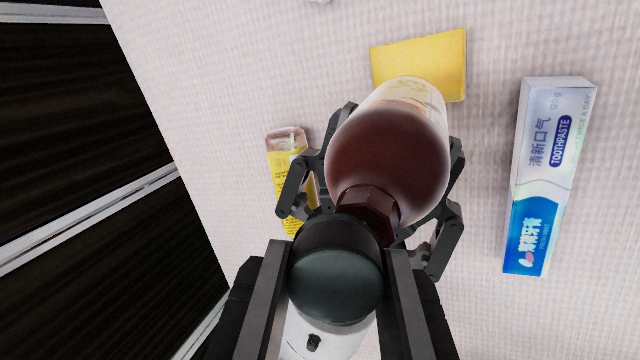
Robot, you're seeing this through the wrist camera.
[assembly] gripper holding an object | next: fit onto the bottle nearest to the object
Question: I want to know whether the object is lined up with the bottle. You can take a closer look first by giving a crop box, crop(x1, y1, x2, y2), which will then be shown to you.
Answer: crop(250, 140, 450, 340)
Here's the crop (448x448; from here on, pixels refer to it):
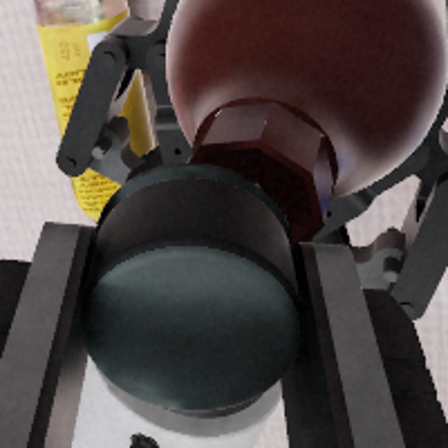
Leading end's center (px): (192, 247)
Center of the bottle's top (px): (247, 203)
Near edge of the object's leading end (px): (219, 166)
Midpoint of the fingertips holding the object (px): (189, 314)
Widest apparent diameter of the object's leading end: 197 px
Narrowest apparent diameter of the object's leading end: 159 px
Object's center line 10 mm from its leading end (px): (191, 293)
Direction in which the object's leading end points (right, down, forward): [0.06, -0.41, 0.91]
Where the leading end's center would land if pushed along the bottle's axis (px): (205, 215)
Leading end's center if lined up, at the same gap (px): (235, 236)
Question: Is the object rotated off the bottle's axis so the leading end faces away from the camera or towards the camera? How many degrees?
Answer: 7.2 degrees away
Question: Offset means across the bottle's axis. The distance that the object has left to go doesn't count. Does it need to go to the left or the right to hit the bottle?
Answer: right
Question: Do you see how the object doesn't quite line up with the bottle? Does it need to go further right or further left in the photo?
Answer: It needs to go further right.
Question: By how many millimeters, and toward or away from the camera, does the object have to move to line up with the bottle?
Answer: 5.5 mm toward the camera.
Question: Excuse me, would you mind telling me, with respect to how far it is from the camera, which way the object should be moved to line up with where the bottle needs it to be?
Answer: Nearer the camera
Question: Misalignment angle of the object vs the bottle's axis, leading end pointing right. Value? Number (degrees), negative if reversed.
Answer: -13.7
